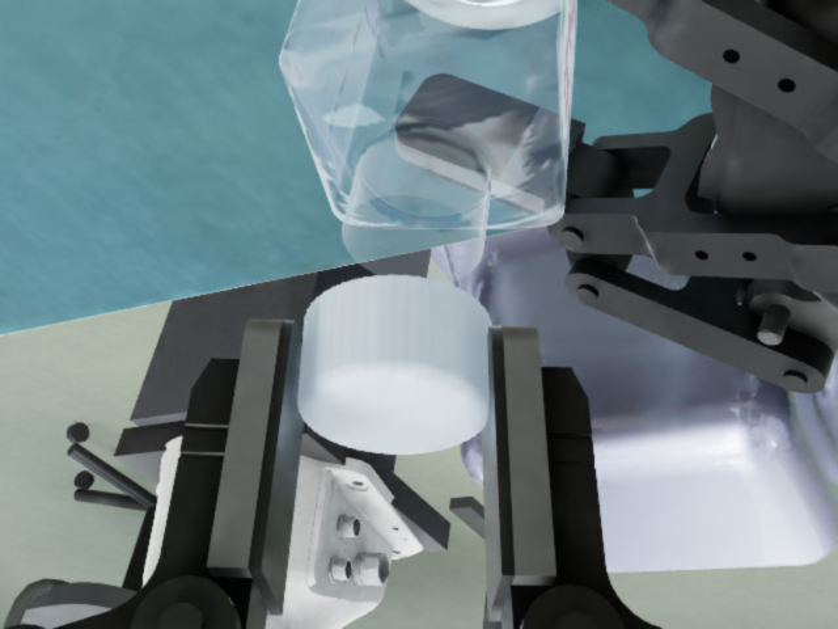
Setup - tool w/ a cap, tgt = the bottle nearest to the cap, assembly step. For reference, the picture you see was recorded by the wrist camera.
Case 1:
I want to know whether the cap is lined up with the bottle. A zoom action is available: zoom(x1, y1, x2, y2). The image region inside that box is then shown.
zoom(130, 20, 620, 510)
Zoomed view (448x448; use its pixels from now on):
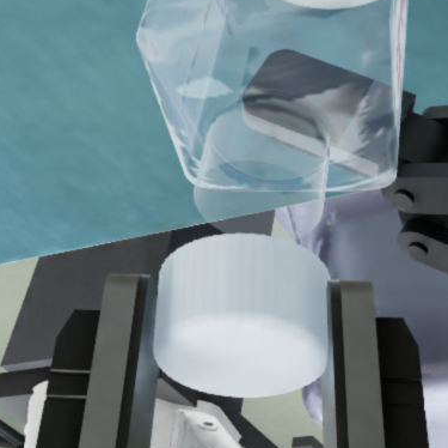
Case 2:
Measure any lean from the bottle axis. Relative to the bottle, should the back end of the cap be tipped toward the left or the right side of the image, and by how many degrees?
Toward the left side, 7.1 degrees
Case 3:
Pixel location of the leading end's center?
x=245, y=280
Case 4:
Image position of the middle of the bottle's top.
x=269, y=137
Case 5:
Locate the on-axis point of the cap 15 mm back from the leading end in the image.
x=242, y=359
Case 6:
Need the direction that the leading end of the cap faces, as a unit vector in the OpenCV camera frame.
[0.02, -0.85, 0.53]
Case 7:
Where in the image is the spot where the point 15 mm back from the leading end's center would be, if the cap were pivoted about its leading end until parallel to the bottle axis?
x=230, y=357
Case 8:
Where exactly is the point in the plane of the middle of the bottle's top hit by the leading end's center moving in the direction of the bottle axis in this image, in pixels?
x=271, y=136
